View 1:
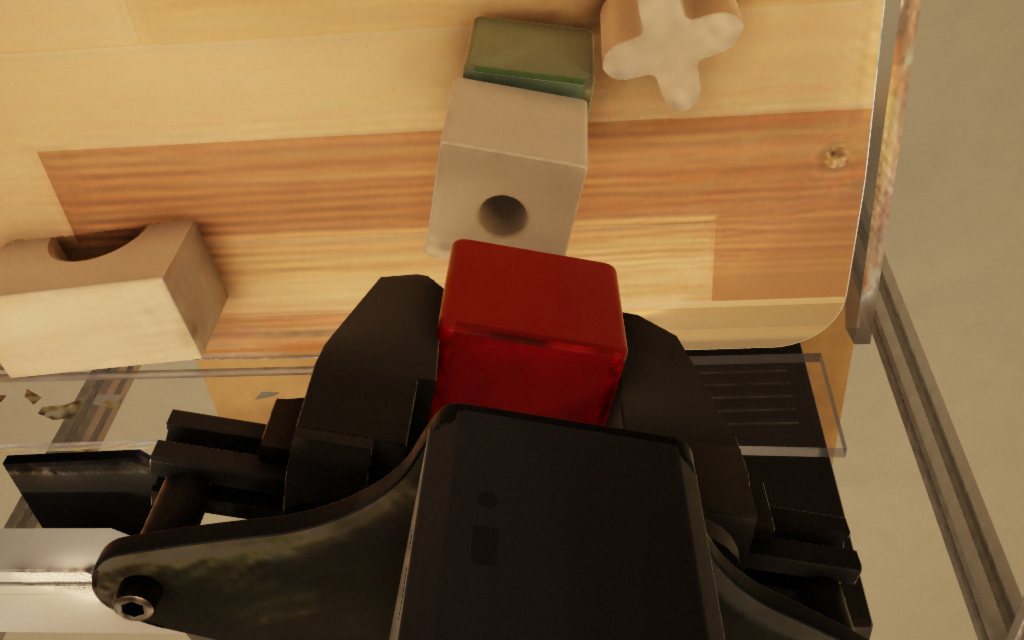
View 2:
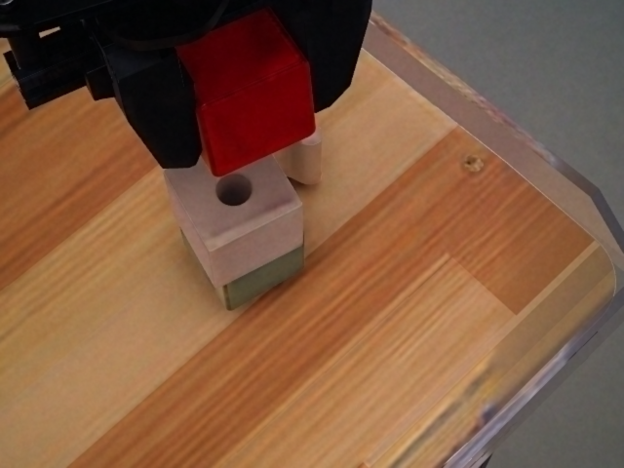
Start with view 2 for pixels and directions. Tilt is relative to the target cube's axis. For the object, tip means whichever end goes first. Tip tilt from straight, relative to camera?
8° toward the camera.
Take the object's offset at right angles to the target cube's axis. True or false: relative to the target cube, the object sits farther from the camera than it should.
True
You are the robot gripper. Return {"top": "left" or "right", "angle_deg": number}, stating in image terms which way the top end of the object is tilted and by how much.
{"top": "left", "angle_deg": 2}
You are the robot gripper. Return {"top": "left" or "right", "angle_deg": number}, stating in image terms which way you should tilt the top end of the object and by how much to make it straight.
{"top": "right", "angle_deg": 2}
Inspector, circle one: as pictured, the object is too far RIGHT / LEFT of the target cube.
Right
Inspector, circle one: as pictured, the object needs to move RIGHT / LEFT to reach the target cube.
Left
